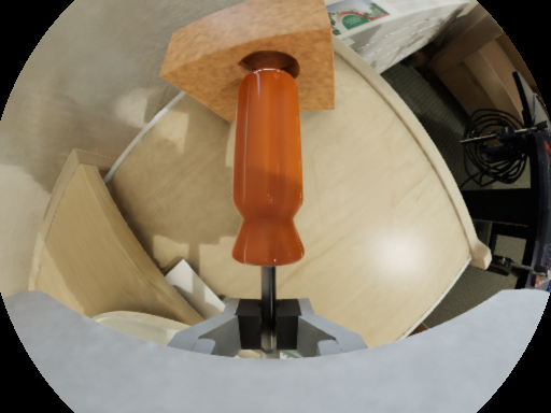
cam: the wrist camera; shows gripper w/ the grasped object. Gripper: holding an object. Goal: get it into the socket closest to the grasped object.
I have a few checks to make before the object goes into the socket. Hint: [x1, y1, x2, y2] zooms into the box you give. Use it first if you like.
[120, 20, 430, 330]
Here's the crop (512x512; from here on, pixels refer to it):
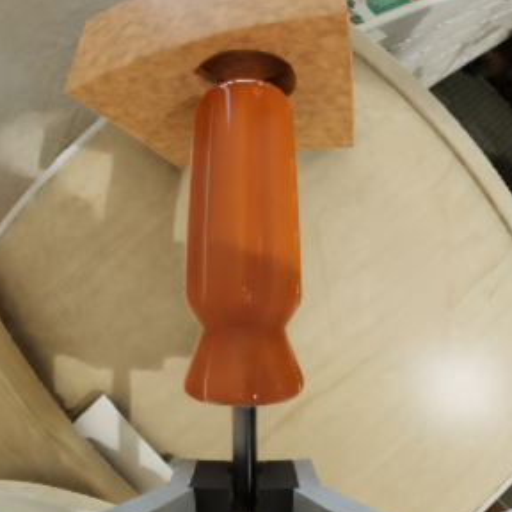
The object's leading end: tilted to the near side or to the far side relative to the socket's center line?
far side
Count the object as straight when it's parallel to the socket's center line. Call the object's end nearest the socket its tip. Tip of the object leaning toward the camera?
No
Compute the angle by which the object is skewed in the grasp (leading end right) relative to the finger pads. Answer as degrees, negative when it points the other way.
-0.1
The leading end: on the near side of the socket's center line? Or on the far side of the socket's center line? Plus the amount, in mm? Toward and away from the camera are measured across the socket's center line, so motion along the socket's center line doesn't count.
6 mm to the far side
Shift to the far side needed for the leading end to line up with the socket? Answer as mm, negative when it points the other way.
-6
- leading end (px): [244, 104]
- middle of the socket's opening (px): [243, 82]
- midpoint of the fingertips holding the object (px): [246, 479]
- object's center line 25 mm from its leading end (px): [243, 168]
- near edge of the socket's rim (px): [243, 49]
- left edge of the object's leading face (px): [201, 105]
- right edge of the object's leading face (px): [286, 105]
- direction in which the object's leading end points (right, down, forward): [-0.01, -0.99, 0.11]
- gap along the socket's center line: 4 mm
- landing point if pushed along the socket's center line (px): [244, 94]
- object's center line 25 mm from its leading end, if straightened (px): [244, 173]
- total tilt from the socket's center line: 7.8 degrees
